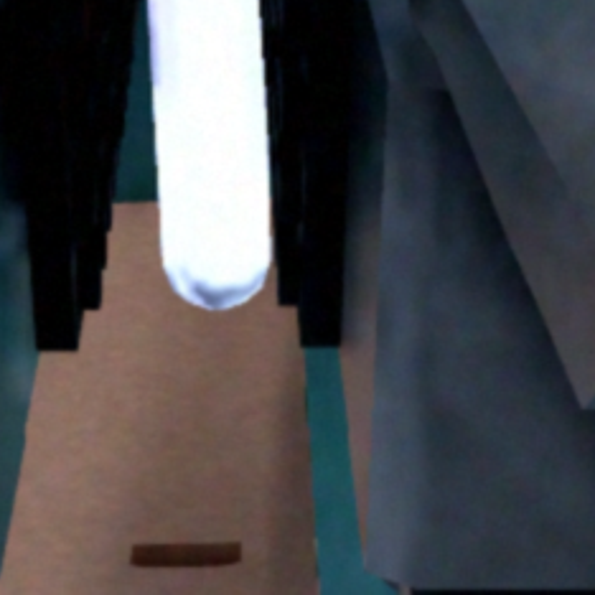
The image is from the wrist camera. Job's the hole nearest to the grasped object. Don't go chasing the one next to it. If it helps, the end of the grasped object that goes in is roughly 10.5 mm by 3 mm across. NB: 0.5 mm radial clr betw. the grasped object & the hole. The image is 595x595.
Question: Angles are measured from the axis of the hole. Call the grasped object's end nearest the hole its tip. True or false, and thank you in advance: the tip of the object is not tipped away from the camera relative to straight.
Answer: True
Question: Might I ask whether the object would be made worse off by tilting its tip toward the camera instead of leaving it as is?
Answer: Yes
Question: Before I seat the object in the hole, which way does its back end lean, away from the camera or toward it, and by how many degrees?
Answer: Away from the camera, by 9 degrees.
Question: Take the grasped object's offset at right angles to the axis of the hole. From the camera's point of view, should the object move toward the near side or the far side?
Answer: Toward the near side.
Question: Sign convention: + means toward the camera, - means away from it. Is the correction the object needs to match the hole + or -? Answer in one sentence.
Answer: The correction is +.
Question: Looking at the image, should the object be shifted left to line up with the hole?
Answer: Yes
